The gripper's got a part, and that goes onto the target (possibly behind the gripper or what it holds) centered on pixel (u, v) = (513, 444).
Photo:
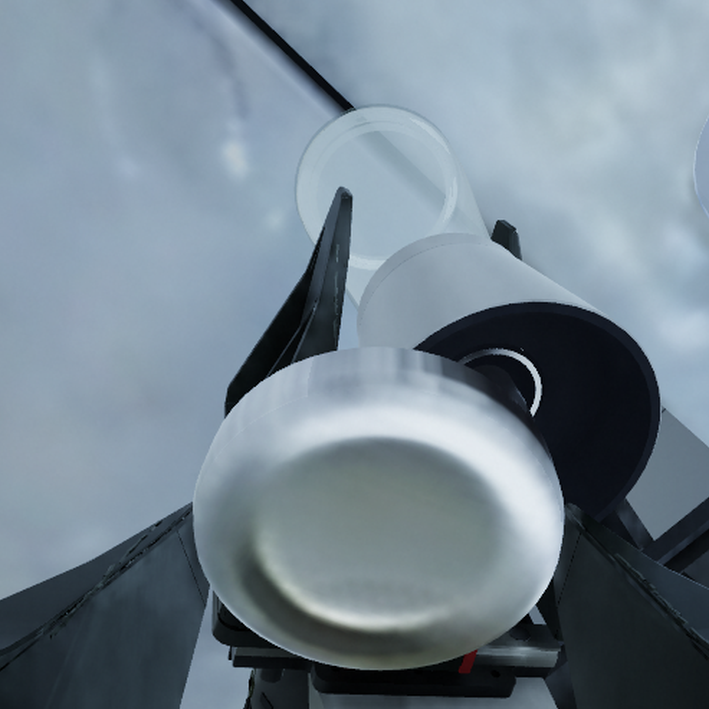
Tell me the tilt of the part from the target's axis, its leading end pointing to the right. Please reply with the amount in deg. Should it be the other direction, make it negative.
10
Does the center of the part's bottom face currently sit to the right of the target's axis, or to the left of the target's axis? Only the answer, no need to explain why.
Left
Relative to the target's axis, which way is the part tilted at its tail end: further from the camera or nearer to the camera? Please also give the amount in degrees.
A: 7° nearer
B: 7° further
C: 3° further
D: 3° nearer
D
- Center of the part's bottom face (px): (380, 501)
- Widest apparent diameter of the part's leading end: 352 px
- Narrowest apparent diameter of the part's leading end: 278 px
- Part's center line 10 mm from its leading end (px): (378, 538)
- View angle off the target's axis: 39°
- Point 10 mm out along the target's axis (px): (529, 475)
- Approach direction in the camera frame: [-0.18, -0.47, 0.86]
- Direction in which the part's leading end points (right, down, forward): [0.00, -0.48, 0.88]
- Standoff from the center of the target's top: 7 mm
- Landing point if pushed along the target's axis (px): (374, 478)
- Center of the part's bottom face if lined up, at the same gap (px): (524, 465)
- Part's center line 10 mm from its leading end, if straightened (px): (389, 537)
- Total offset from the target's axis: 28 mm
